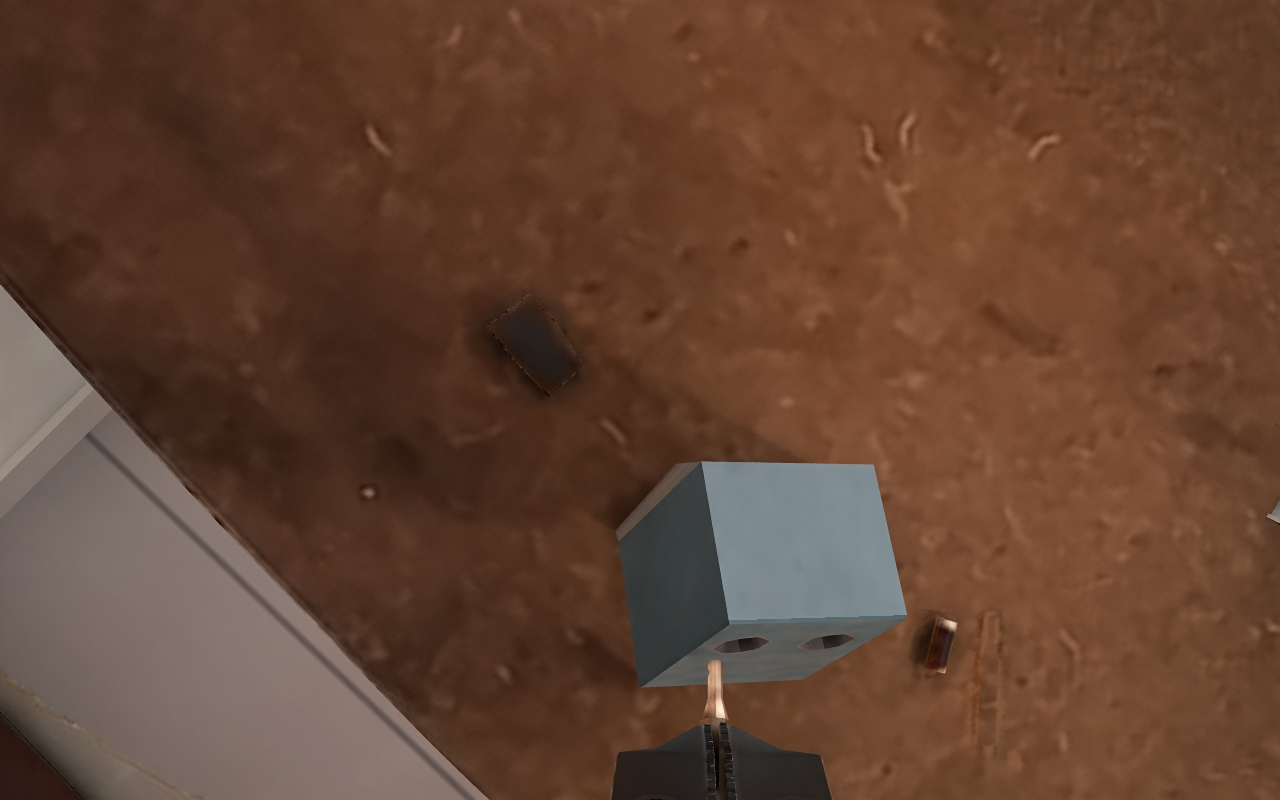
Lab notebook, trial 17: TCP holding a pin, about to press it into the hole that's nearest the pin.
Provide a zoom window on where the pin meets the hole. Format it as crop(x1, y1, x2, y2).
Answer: crop(620, 600, 810, 790)
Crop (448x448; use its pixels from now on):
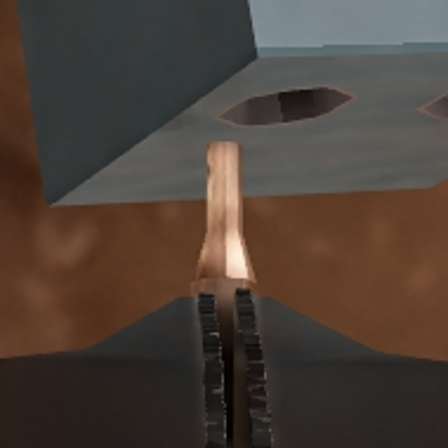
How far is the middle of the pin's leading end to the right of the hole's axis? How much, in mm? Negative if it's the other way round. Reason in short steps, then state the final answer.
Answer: Leading end at (224, 145), hole at (285, 107)
Gap along the axis ≈ 2.7 mm
Pushed straight in, it lands at (218, 107)
Its miss has a component of 66.8 px left
Scale that way ≈ 14.4 px/mm
Offset = 66.8 / 14.4 = 4.6 mm
So: -4.6
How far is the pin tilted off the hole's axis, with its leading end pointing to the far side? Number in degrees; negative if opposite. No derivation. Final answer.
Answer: 1
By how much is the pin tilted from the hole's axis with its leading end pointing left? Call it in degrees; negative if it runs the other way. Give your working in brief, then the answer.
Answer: Leading end at (224, 145)
10 mm back along its center line: (224, 291)
If it were straight, that would be at (248, 289)
The difference has a component of 24.3 px left
At about 14.79 px/mm, that's 24.3 / 14.79 = 1.6 mm
Its back end leans asin(1.6 / 10) = 9° that way, so its leading end points right
So: -9
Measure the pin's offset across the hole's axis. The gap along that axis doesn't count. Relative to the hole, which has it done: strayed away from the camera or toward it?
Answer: toward
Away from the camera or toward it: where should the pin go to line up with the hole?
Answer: Away from it
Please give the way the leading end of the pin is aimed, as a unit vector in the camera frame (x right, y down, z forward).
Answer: [0.02, -0.91, 0.41]
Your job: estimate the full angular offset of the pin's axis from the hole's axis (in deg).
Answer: 10 deg
